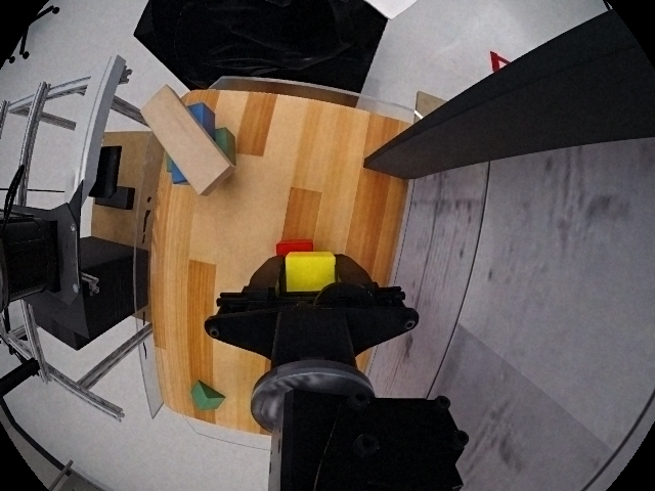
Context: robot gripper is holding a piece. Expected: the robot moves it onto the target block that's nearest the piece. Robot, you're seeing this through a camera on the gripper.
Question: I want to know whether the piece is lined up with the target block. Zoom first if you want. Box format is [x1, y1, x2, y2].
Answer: [250, 230, 370, 350]
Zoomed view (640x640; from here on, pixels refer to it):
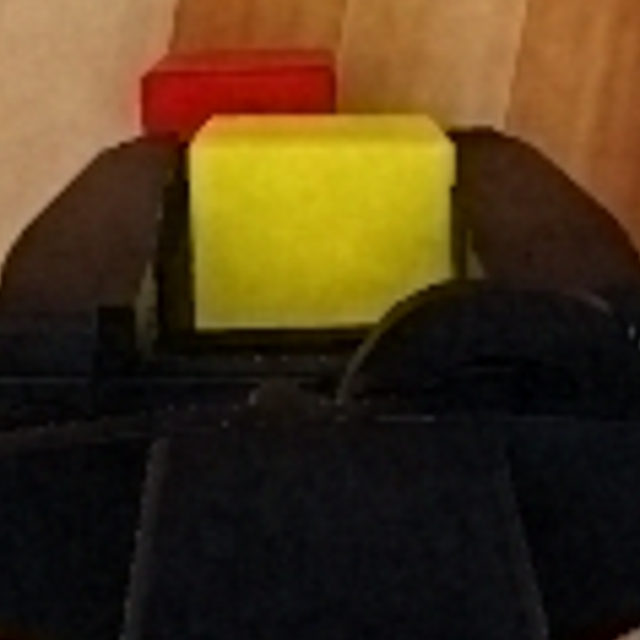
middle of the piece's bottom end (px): [319, 226]
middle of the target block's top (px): [240, 166]
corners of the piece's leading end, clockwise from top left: [206, 116], [431, 115], [430, 331], [210, 333]
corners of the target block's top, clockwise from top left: [138, 74], [334, 66], [341, 257], [150, 264]
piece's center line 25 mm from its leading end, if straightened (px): [320, 277]
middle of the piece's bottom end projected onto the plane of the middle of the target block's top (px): [319, 185]
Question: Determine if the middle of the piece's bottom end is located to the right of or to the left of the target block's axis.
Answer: right
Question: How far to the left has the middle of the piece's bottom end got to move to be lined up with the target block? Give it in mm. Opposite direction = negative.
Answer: 12.0
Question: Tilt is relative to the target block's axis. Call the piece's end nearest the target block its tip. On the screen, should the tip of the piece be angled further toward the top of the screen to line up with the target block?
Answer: Yes
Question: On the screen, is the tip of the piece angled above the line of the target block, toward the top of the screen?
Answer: No
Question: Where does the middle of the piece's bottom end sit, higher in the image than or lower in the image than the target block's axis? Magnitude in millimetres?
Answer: lower, 2.9 mm
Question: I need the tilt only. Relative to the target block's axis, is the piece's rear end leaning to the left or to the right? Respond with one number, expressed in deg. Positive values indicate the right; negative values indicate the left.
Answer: 1
